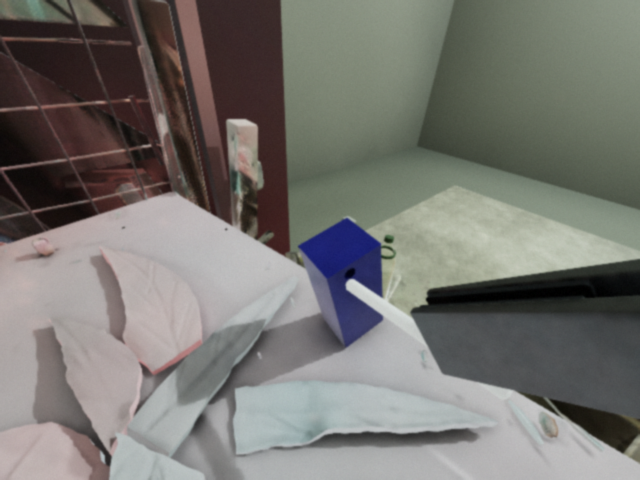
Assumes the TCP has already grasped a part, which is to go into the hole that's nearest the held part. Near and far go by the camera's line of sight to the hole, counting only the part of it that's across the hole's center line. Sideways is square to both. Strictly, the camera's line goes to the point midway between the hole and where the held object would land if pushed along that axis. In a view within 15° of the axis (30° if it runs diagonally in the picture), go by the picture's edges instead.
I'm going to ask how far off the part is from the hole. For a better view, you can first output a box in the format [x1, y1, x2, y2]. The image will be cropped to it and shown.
[310, 250, 410, 350]
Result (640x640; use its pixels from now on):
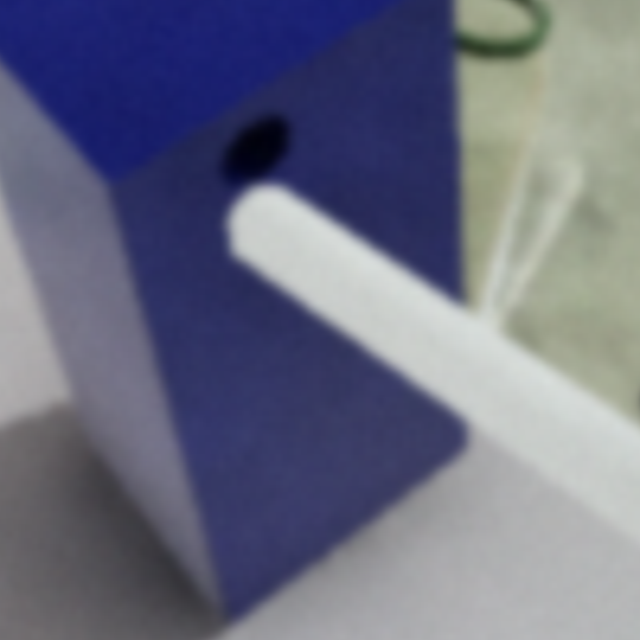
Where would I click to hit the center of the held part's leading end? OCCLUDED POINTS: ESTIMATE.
x=243, y=210
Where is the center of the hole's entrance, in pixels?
x=256, y=151
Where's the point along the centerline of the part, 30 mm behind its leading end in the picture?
x=547, y=420
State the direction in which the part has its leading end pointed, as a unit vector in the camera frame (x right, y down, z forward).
[-0.71, -0.44, 0.54]
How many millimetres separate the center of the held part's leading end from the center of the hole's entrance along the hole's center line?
3.7 mm
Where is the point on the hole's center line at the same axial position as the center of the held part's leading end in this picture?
x=281, y=177
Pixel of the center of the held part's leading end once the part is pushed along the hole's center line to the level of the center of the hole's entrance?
x=217, y=183
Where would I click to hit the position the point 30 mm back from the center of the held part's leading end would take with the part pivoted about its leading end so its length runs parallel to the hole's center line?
x=487, y=465
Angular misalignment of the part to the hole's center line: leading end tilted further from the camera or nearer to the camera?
nearer
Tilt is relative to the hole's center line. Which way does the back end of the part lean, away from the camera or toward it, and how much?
Away from the camera, 9 degrees.
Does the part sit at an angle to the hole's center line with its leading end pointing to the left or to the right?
left
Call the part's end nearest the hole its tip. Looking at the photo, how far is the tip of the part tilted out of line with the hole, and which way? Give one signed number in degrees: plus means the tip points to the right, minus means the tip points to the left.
-11°
